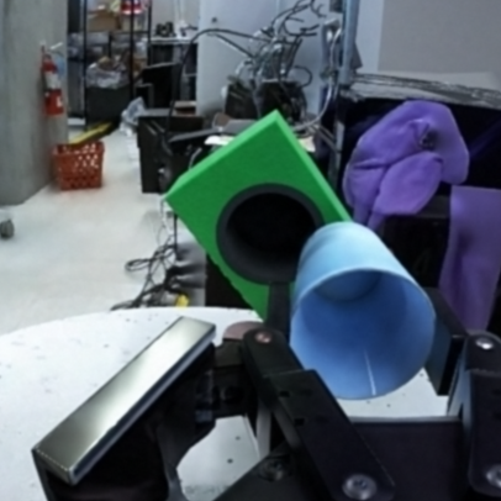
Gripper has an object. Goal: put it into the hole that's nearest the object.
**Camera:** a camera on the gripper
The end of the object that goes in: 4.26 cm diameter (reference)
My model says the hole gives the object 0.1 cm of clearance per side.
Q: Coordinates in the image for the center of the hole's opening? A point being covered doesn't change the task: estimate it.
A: [270, 236]

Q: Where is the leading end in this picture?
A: [342, 262]

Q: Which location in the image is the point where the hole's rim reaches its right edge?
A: [316, 231]

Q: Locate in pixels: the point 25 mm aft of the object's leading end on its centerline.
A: [348, 286]

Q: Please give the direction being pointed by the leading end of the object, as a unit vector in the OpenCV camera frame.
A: [0.03, -0.33, 0.95]

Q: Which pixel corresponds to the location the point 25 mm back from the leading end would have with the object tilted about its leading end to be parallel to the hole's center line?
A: [350, 290]

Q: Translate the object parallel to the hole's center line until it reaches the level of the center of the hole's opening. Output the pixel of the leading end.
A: [336, 239]

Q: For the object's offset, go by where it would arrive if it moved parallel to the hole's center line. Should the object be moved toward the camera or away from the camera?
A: toward the camera

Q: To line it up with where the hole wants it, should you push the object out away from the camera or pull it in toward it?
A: Pull in

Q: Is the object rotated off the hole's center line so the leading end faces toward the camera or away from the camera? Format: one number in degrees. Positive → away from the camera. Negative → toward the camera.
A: 4.3

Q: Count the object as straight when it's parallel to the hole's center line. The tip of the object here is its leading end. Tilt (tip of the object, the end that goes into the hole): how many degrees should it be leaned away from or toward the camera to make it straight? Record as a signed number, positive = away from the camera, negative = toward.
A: -4.3°

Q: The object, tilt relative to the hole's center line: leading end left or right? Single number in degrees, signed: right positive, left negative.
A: 0.7

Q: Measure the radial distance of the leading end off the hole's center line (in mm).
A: 32.1
